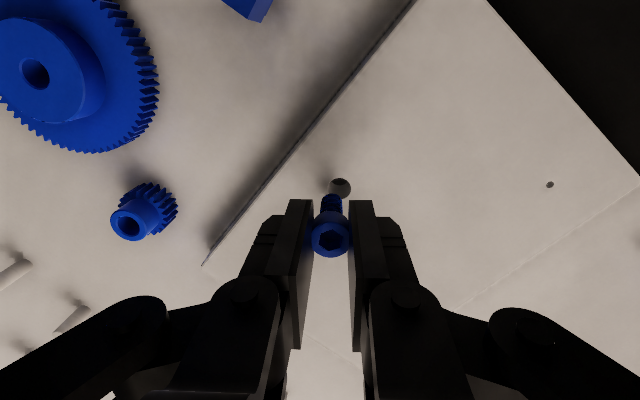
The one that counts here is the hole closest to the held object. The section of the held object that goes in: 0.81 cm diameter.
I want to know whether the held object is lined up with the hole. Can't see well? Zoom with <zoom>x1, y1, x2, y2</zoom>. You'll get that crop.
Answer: <zoom>280, 160, 390, 270</zoom>
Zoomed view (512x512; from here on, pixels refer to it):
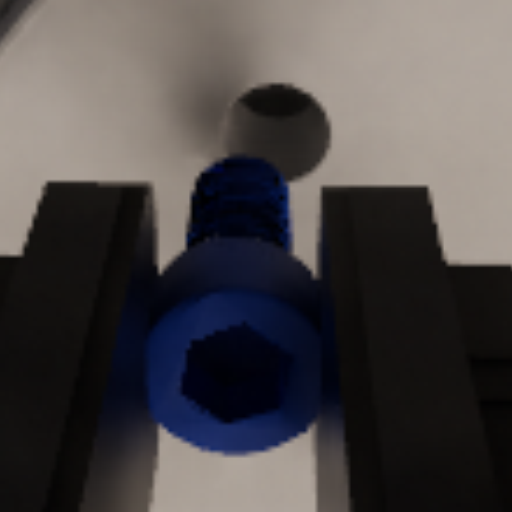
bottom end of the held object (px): [240, 199]
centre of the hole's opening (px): [276, 134]
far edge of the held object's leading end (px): [238, 244]
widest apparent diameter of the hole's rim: 106 px
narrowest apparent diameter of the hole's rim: 97 px
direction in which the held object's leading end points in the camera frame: [0.05, -0.40, 0.92]
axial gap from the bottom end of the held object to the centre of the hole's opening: 6 mm
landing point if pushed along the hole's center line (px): [242, 168]

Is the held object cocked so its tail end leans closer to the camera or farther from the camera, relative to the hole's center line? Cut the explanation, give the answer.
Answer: closer

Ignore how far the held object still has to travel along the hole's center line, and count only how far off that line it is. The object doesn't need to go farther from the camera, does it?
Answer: No, it doesn't.

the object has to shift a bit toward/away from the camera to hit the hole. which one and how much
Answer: toward, 3 mm

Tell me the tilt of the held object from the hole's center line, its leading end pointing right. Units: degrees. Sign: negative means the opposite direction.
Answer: -1.2
